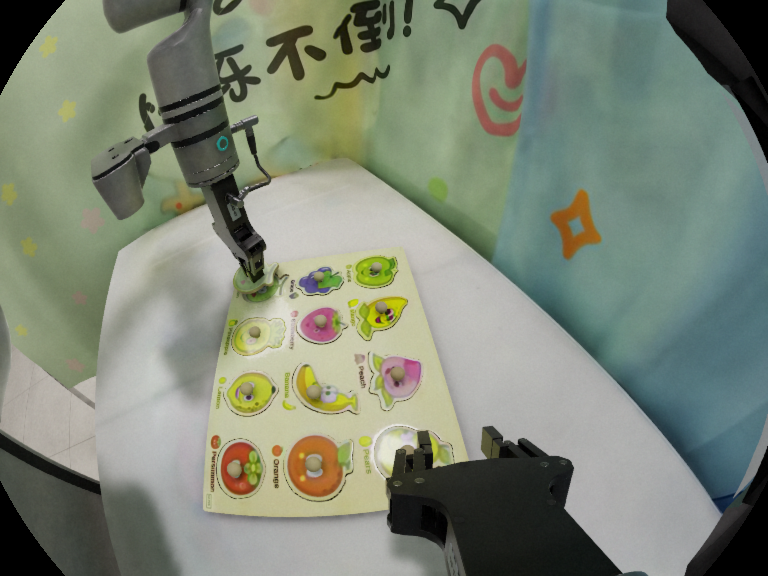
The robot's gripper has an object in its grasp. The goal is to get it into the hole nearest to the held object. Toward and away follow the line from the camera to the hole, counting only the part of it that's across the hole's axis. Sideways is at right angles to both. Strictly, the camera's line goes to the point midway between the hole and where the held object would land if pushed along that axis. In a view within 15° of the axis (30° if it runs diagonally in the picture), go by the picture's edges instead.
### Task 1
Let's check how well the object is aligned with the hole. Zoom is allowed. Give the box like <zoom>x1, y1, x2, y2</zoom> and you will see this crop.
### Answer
<zoom>190, 220, 310, 340</zoom>
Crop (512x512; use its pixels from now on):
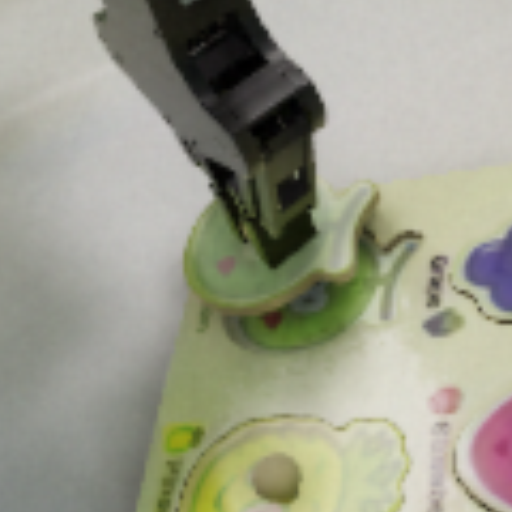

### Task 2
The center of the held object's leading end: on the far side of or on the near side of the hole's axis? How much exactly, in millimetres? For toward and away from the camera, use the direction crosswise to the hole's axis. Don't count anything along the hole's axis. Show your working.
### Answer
Lower end at (284, 239), hole at (322, 280)
Gap along the axis ≈ 5.9 mm
Pushed straight in, it lands at (290, 253)
Its miss has a component of 37.8 px to the far side
Scale that way ≈ 2.14 px/mm
Offset = 37.8 / 2.14 = 17.7 mm
Answer: far side, 17.7 mm

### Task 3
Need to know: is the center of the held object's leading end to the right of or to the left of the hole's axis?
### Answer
left

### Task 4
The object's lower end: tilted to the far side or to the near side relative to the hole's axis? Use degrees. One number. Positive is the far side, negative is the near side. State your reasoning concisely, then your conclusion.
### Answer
Lower end at (284, 239)
10 mm back along its center line: (273, 216)
If it were straight, that would be at (273, 214)
The difference has a component of 1.8 px to the near side
At about 2.03 px/mm, that's 1.8 / 2.03 = 0.9 mm
Its upper end leans asin(0.9 / 10) = 5° that way, so its lower end points to the far side
Answer: 5

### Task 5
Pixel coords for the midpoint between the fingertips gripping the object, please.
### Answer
(276, 236)

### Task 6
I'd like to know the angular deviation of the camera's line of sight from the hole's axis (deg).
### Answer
50 degrees

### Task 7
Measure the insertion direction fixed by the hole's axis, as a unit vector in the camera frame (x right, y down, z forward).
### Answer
[0.03, 0.70, 0.72]

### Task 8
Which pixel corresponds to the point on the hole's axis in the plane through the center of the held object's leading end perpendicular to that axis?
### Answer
(316, 266)
